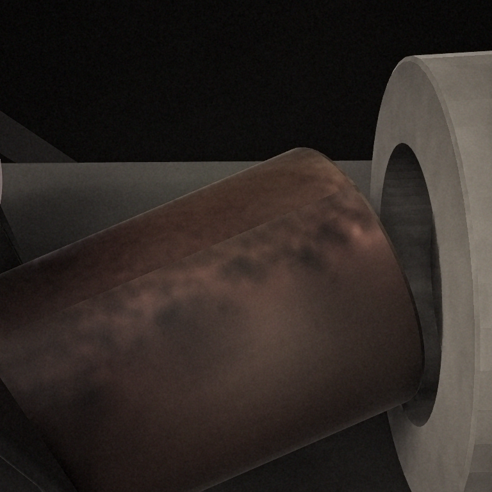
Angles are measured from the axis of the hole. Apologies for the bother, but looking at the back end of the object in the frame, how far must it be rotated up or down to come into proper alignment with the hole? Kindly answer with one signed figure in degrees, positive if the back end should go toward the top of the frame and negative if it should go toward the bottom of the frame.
+20°
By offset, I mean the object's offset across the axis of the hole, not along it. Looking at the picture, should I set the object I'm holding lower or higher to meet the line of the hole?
lower
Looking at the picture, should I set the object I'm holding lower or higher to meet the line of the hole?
lower
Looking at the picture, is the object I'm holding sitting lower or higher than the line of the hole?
higher
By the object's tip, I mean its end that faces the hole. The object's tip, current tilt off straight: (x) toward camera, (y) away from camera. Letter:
y
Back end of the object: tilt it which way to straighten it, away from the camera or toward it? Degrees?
Away from the camera, 15°
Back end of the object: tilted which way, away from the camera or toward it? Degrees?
Toward the camera, 15°
